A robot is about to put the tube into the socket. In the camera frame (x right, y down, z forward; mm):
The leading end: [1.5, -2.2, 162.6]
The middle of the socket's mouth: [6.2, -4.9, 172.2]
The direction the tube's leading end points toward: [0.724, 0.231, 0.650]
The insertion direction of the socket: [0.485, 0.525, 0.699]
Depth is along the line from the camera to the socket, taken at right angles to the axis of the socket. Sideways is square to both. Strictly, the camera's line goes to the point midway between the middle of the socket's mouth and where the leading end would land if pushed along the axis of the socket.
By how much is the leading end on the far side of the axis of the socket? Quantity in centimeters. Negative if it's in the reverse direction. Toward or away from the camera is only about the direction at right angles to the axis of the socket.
-0.6
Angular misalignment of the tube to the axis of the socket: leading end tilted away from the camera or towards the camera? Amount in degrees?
Away, 1 deg
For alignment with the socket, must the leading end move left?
No
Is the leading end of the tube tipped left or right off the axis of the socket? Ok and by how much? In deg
Right, 22 deg
